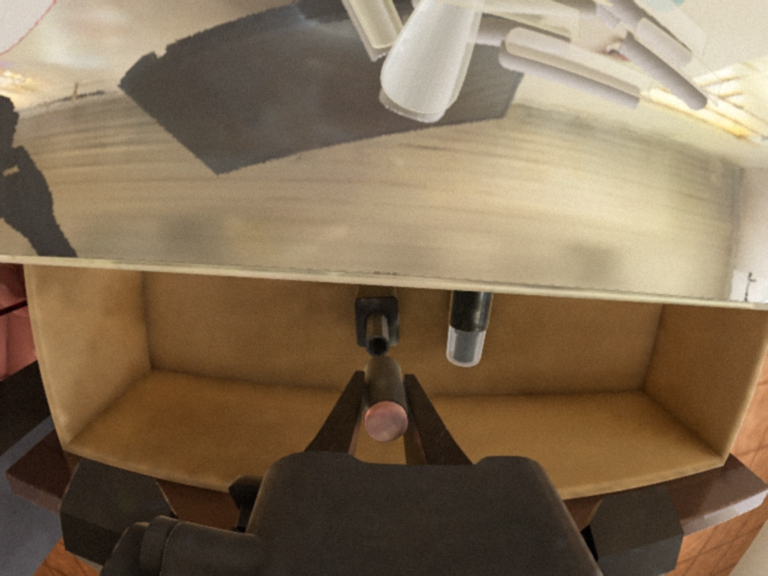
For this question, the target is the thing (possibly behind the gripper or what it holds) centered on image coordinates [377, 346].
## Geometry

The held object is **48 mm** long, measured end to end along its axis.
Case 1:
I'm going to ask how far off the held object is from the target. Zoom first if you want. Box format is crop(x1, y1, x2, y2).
crop(320, 320, 450, 450)
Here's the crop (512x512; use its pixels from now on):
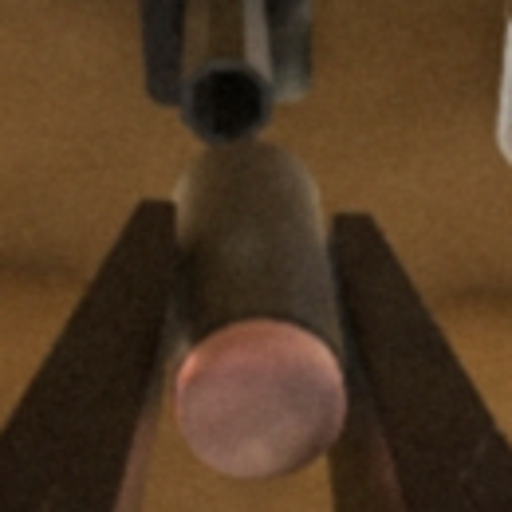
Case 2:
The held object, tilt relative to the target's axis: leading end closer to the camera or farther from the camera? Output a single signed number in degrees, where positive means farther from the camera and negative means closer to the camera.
+1.4
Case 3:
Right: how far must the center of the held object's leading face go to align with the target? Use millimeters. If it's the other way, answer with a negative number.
-2.0
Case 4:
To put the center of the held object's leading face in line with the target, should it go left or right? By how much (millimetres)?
left, 2.0 mm
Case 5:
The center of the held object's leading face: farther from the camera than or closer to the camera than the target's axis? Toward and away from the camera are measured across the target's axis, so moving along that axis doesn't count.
farther
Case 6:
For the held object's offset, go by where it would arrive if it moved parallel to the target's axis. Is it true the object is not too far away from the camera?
No
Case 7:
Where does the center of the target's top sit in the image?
(226, 103)
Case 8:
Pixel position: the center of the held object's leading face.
(245, 206)
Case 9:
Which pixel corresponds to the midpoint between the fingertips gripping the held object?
(238, 235)
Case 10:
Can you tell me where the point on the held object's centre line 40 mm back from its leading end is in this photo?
(258, 375)
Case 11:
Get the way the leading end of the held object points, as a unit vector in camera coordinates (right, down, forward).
[-0.03, -0.20, 0.98]
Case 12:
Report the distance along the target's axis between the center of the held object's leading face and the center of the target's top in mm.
24.5 mm
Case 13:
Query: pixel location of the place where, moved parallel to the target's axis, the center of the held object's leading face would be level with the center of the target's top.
(242, 127)
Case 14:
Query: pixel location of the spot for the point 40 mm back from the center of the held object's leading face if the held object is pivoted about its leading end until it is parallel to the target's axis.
(253, 384)
